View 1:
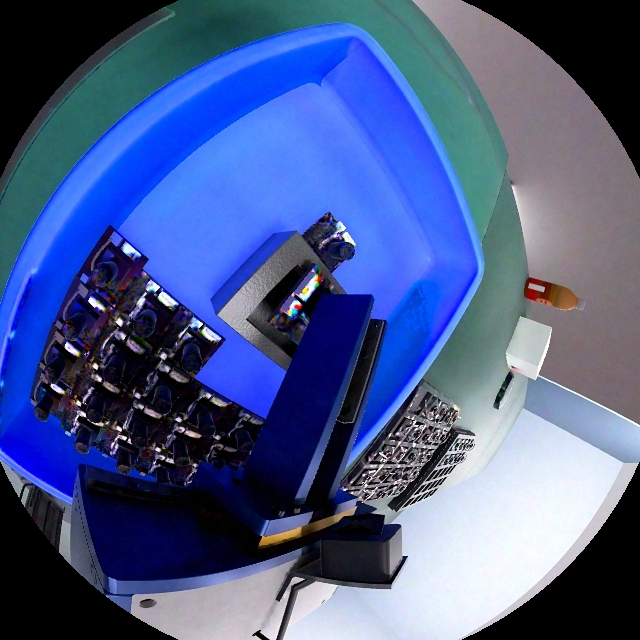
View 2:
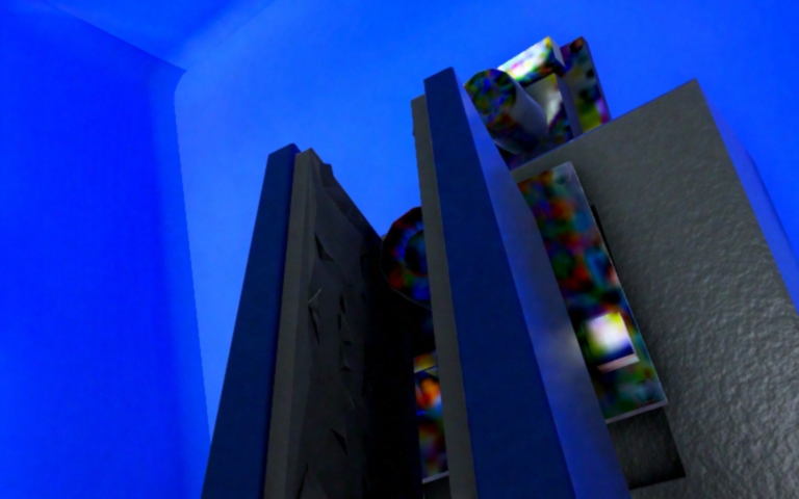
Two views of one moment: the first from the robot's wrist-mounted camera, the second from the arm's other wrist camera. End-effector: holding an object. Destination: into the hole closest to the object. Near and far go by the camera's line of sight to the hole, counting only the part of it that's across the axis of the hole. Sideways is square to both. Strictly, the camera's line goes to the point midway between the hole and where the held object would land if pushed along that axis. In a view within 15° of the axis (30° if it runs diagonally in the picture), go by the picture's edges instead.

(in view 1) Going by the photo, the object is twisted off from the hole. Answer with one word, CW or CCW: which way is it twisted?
CCW

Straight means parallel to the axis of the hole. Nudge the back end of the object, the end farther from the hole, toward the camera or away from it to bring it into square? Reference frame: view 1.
Toward the camera

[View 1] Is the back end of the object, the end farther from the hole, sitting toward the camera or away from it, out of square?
Away from it

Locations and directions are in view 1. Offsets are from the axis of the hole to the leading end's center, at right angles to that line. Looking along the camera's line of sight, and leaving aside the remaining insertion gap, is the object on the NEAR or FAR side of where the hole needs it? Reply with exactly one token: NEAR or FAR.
FAR

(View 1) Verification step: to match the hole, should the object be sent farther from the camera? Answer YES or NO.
NO

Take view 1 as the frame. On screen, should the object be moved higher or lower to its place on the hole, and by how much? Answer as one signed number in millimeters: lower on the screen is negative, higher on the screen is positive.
-6 mm

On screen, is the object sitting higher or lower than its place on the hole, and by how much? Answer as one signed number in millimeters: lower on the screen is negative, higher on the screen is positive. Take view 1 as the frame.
+6 mm
